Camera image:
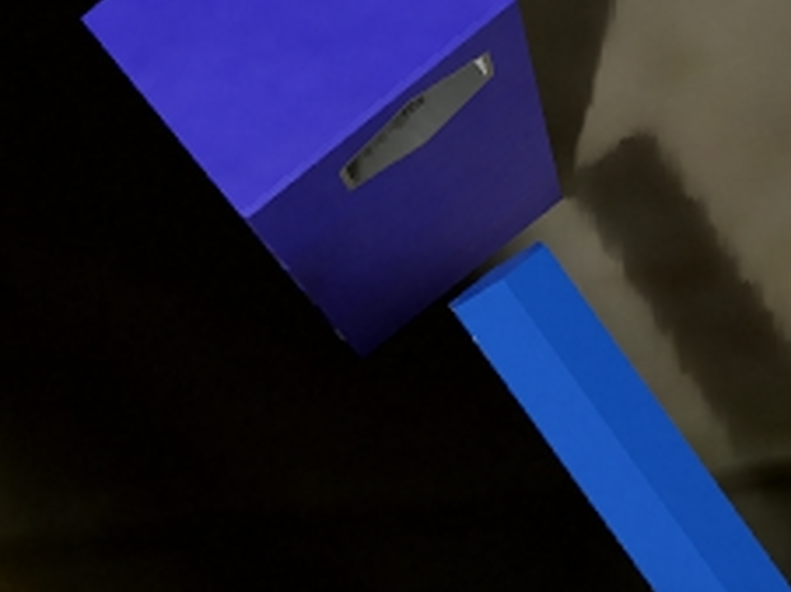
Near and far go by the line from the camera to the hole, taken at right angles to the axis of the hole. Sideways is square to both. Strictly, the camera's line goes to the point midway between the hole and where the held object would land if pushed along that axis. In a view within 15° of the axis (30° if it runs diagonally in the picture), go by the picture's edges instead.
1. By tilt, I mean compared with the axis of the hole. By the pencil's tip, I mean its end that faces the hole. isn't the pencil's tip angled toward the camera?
yes
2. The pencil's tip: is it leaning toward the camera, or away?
toward
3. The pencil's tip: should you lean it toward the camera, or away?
away
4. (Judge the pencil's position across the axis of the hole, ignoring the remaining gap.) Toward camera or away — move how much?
4 mm away from the camera.
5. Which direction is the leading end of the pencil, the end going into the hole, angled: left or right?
right
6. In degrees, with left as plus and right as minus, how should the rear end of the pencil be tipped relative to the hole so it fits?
-4°
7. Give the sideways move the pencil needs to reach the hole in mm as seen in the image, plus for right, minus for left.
+3 mm
